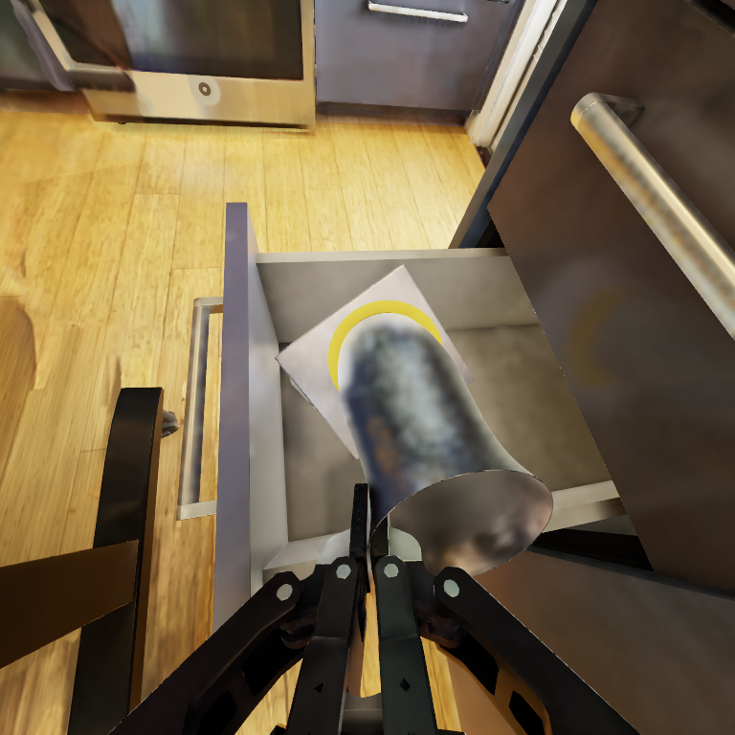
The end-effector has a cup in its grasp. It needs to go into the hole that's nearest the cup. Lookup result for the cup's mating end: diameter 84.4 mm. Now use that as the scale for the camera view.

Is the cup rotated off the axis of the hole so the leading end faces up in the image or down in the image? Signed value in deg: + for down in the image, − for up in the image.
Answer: -17

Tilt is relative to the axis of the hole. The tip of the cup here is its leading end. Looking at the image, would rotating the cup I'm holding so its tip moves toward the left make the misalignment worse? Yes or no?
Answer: Yes

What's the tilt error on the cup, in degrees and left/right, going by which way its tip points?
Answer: 5° left

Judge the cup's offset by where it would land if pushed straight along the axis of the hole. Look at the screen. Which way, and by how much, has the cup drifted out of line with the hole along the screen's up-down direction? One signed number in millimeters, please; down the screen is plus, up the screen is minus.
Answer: -7 mm

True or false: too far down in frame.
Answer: False
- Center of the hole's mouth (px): [386, 359]
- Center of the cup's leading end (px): [384, 355]
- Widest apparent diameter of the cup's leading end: 91 px
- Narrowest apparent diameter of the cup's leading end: 77 px
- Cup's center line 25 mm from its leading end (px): [391, 370]
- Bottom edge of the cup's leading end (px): [381, 392]
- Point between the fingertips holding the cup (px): [372, 498]
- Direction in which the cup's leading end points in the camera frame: [-0.15, -0.51, 0.85]
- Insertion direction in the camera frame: [-0.08, -0.24, 0.97]

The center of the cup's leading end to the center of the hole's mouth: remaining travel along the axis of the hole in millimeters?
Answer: Can't tell exactly from nearly end-on: probably 4 to 33 mm. A side view would help.
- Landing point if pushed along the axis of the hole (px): [382, 352]
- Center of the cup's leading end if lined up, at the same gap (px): [388, 363]
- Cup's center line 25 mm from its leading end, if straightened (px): [388, 362]
